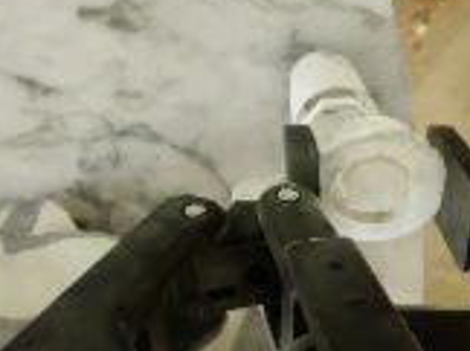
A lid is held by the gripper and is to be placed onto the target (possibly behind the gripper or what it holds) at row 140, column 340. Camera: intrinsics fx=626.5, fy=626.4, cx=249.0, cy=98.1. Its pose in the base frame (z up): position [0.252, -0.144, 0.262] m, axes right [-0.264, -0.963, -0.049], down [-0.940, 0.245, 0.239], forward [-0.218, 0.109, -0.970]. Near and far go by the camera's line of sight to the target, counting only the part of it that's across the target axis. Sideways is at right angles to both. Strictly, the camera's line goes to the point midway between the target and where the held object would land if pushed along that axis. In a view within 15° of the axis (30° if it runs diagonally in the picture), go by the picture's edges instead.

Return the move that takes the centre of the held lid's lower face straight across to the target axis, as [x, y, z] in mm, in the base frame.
[-0.1, 5.6, 0.0]
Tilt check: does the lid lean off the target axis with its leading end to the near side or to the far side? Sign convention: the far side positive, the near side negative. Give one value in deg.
-18.4
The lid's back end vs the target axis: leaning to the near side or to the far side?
Far side
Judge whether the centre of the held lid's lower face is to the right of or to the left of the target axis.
Right
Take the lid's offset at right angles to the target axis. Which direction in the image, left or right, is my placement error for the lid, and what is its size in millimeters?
Right, 5.6 mm
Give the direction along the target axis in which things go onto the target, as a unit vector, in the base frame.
[0.00, 0.00, -1.00]
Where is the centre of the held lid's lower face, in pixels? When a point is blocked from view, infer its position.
(369, 160)
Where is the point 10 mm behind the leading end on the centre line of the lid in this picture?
(375, 184)
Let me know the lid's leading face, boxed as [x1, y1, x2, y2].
[315, 115, 423, 200]
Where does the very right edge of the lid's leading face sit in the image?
(422, 145)
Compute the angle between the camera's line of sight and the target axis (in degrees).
18.4°
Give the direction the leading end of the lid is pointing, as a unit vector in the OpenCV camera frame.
[0.01, -0.54, 0.84]
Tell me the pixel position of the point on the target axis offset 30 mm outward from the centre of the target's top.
(351, 176)
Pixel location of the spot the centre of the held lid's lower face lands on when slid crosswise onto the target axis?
(348, 165)
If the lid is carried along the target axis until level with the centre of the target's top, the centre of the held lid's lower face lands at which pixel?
(358, 135)
